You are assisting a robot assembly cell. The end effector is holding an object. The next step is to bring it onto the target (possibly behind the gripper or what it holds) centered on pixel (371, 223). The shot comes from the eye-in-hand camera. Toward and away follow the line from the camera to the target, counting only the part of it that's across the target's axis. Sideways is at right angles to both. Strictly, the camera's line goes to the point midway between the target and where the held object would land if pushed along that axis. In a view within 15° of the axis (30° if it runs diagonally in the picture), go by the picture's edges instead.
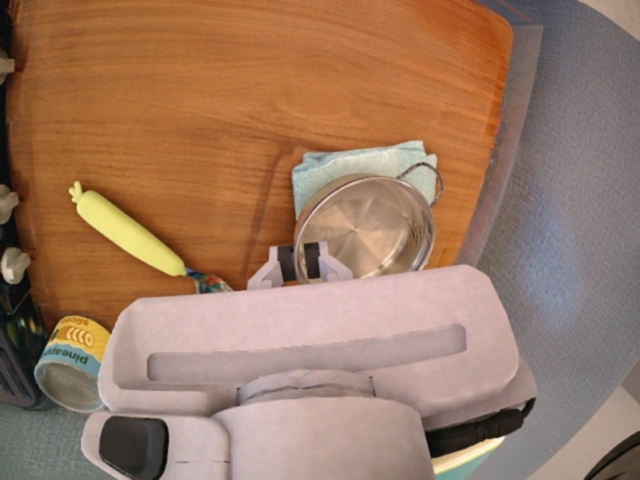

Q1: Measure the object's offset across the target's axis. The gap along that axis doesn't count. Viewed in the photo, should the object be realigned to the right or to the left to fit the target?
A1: Right
